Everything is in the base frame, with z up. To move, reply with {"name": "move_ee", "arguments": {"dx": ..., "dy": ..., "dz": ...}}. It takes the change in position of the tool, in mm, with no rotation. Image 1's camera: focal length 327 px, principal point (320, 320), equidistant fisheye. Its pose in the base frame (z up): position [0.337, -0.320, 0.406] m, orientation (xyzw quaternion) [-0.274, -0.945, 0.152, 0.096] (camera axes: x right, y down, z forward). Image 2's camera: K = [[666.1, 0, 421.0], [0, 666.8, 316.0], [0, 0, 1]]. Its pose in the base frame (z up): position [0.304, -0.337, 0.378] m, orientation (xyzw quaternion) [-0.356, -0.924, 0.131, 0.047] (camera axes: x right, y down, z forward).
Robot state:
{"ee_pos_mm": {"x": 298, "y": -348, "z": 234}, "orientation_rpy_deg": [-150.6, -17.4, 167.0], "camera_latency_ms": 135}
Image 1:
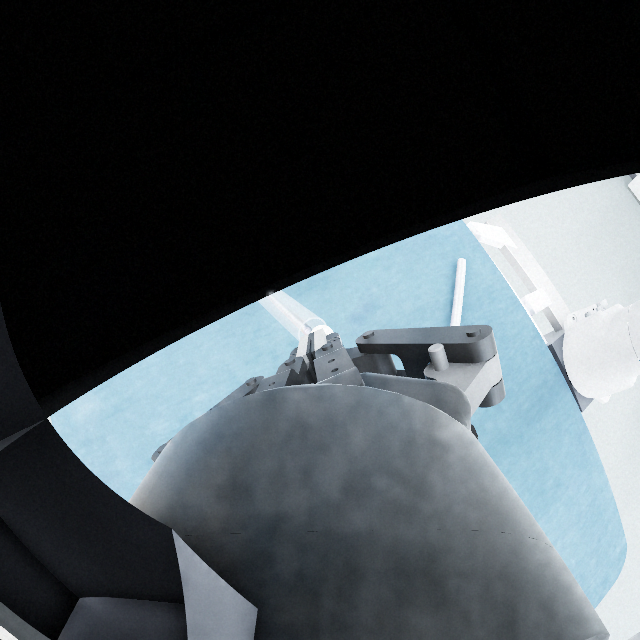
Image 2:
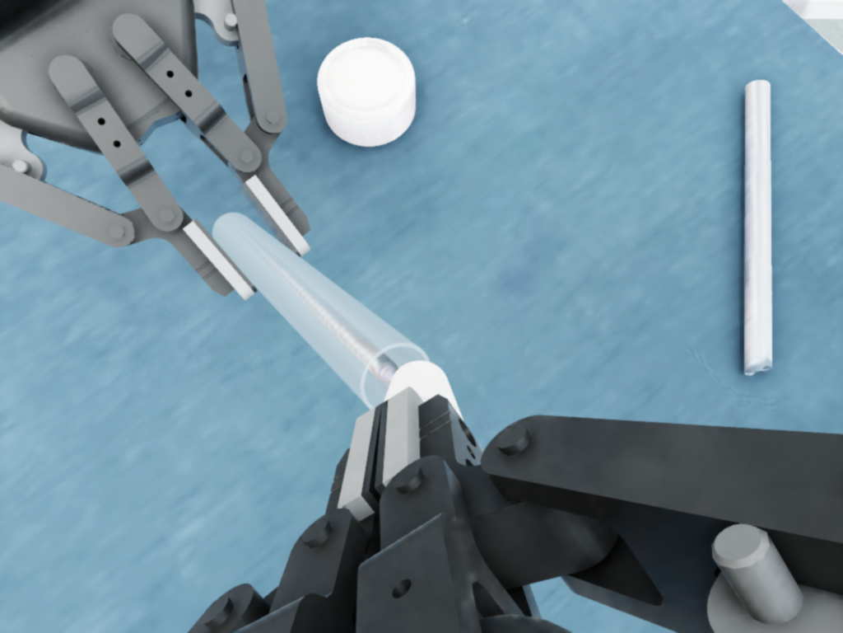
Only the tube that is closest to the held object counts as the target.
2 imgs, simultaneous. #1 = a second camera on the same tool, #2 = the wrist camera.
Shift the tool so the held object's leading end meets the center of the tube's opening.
{"name": "move_ee", "arguments": {"dx": 3, "dy": -5, "dz": -3}}
